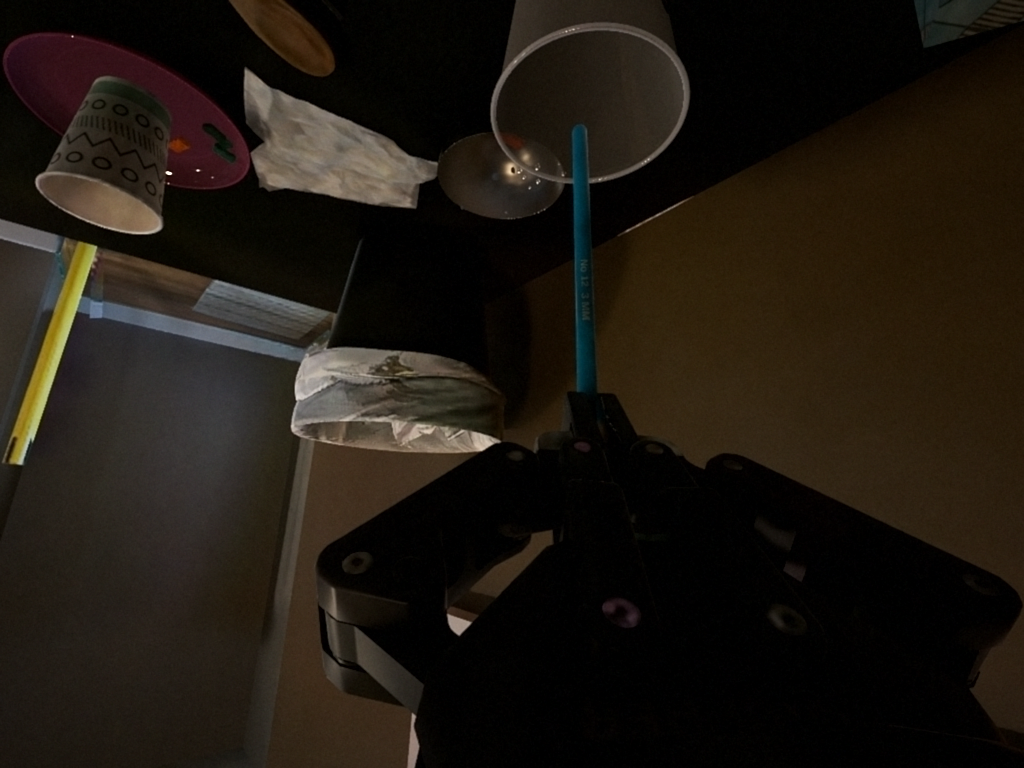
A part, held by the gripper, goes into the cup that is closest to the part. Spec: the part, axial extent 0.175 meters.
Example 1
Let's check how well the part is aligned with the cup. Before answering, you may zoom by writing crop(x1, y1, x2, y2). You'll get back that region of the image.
crop(360, 0, 780, 420)
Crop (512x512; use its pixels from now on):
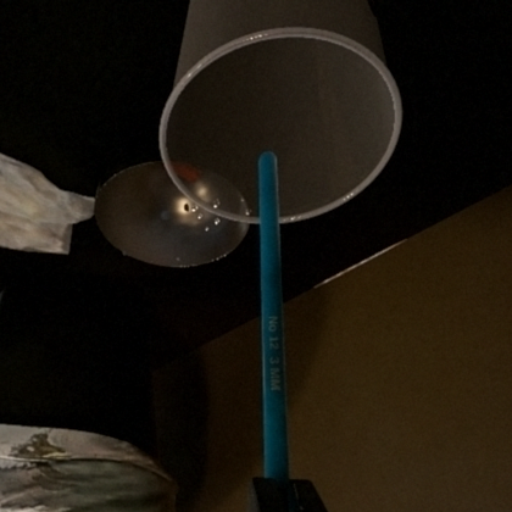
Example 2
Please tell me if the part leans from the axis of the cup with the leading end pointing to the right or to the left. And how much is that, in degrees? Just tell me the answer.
Left, 1°
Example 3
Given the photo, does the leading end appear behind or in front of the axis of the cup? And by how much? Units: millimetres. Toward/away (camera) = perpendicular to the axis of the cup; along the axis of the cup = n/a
Behind, 0.1 mm
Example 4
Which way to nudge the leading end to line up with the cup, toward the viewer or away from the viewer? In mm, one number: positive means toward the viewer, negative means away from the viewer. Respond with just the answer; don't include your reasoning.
0.1
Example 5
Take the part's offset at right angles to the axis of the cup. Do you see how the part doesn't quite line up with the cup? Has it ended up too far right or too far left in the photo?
It's ended up too far left.
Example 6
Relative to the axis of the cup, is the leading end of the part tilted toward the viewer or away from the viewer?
Away
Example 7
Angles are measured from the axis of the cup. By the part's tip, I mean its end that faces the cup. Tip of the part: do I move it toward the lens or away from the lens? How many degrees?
Toward the lens, 12°
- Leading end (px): x=267, y=158
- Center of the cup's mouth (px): x=276, y=146
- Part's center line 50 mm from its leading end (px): x=270, y=244
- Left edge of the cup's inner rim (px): x=166, y=154
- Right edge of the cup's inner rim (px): x=394, y=137
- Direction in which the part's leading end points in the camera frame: [0.05, -0.89, 0.46]
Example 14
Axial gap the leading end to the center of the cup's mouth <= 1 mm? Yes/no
No
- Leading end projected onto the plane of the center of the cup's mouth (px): x=267, y=147
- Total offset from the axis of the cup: 3.8 mm
